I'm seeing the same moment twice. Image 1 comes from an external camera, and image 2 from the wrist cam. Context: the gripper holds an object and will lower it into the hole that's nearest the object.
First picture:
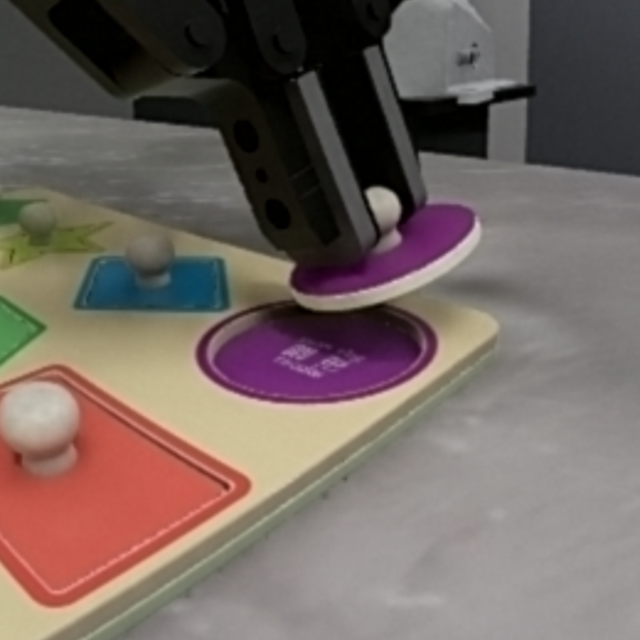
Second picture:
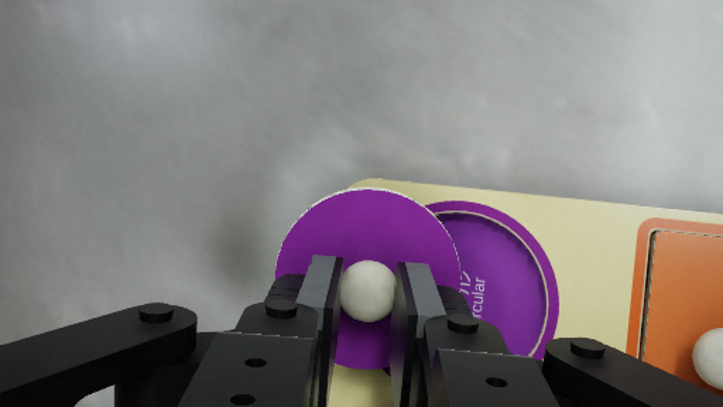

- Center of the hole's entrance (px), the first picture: [316, 342]
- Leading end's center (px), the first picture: [386, 259]
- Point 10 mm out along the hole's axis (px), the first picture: [313, 296]
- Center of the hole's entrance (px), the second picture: [454, 300]
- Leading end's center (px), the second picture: [367, 277]
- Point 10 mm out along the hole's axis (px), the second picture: [452, 303]
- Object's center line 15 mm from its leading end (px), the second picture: [368, 296]
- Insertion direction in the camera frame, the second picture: [0.19, 0.09, 0.98]
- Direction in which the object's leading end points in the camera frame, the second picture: [0.00, -0.16, 0.99]
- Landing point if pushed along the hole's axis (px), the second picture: [377, 276]
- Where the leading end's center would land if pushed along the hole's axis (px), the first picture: [387, 314]
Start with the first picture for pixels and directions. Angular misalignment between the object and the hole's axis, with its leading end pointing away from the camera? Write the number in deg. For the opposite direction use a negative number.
1
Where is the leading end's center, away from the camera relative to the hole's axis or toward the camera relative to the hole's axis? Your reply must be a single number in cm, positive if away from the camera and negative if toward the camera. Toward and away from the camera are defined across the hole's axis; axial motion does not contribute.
1.29
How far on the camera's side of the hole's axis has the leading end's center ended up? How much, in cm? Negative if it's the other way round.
-1.29
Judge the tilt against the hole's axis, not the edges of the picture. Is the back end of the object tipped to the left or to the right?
left
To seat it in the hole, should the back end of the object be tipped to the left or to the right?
right
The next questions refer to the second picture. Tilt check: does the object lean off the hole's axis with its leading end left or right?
Left
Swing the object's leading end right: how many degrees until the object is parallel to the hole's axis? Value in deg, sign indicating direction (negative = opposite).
11
